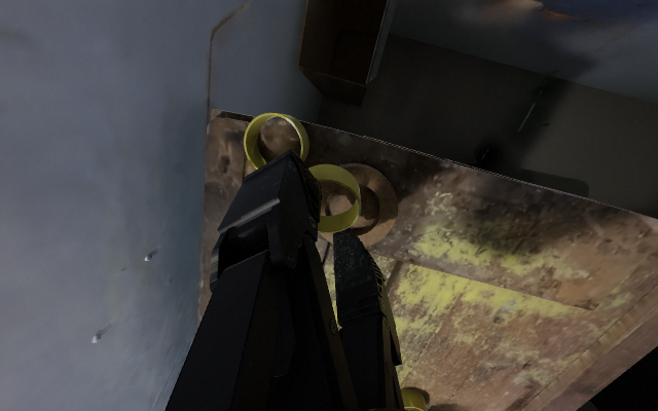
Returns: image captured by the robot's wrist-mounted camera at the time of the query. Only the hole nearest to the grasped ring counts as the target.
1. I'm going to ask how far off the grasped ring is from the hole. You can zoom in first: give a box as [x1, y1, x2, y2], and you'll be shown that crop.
[240, 100, 410, 270]
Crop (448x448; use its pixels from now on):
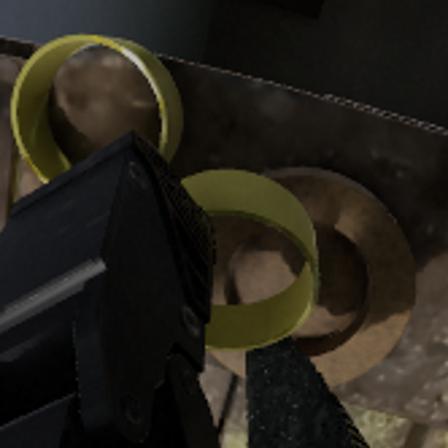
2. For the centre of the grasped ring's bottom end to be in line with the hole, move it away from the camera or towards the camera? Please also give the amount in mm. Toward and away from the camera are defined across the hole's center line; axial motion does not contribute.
away, 21.5 mm
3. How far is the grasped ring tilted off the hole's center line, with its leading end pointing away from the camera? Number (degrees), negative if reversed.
-19
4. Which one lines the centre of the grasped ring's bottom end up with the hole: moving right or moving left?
right
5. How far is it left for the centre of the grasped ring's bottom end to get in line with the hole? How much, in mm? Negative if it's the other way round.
-23.4
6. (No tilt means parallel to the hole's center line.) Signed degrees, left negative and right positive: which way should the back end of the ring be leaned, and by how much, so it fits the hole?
-4°
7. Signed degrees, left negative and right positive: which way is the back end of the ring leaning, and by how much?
+4°
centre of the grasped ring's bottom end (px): [230, 245]
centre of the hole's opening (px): [297, 292]
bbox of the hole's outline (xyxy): [224, 219, 372, 358]
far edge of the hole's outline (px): [287, 357]
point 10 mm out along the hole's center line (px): [297, 303]
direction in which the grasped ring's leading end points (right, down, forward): [0.05, -0.64, 0.77]
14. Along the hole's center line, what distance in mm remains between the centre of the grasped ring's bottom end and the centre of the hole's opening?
Unclear from this far: about 15 to 35 mm. A closer look would settle it.
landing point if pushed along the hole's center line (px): [237, 225]
